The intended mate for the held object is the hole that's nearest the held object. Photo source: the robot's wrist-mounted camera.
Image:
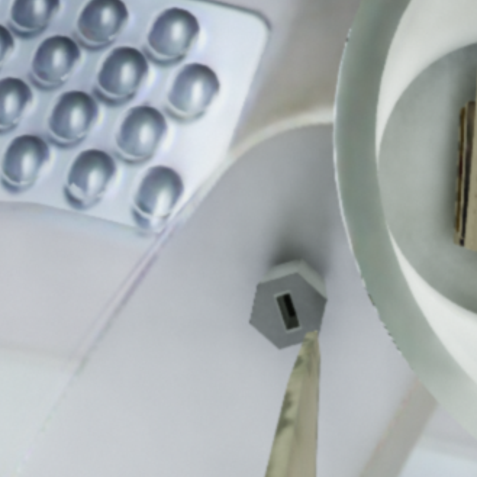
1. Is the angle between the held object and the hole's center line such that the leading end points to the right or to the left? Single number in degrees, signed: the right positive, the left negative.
1

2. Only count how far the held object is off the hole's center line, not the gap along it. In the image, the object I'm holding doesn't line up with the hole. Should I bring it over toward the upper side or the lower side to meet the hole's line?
upper

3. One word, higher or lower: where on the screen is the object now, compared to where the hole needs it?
lower

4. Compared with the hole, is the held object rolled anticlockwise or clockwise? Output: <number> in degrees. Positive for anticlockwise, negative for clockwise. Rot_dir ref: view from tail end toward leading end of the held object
-5

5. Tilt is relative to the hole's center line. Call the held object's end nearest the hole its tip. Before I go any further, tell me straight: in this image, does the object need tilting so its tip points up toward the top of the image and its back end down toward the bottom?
No

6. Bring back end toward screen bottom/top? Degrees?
Toward screen top, 7°

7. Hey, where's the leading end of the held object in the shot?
(312, 334)

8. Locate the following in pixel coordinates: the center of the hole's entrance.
(287, 311)

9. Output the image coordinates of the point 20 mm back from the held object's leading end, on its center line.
(308, 374)

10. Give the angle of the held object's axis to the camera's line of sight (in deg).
18

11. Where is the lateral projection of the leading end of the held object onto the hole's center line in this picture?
(286, 317)

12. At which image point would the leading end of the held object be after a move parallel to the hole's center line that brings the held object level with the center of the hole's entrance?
(312, 327)

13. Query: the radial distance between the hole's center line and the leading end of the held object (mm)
5
